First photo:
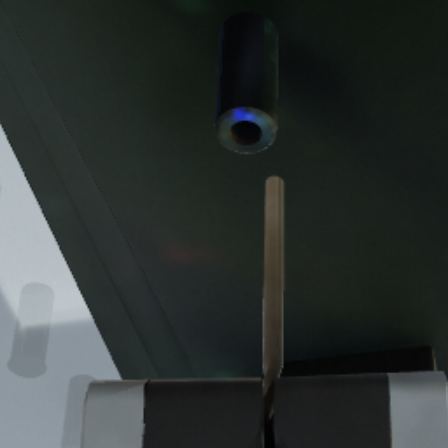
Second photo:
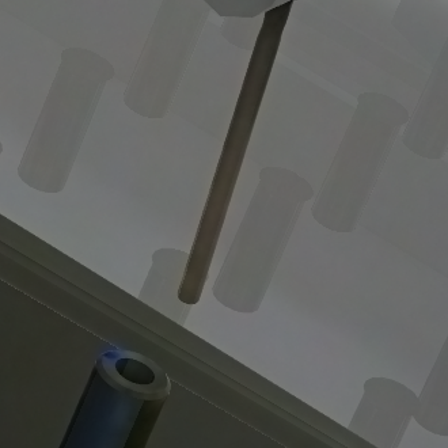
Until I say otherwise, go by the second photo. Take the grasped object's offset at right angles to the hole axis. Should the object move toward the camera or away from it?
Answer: toward
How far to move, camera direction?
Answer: 2.8 mm toward the camera.
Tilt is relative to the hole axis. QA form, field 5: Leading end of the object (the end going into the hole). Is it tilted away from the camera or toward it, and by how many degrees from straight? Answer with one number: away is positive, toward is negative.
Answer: -2.9°
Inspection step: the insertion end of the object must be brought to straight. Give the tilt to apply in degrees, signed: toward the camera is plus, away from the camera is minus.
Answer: -2.9°
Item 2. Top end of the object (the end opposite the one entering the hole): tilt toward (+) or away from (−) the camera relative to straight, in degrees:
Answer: -2.9°
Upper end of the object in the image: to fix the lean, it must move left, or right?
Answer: right
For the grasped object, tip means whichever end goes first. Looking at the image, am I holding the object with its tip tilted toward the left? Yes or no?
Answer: No
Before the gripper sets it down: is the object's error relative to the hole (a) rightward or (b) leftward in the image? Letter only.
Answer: a
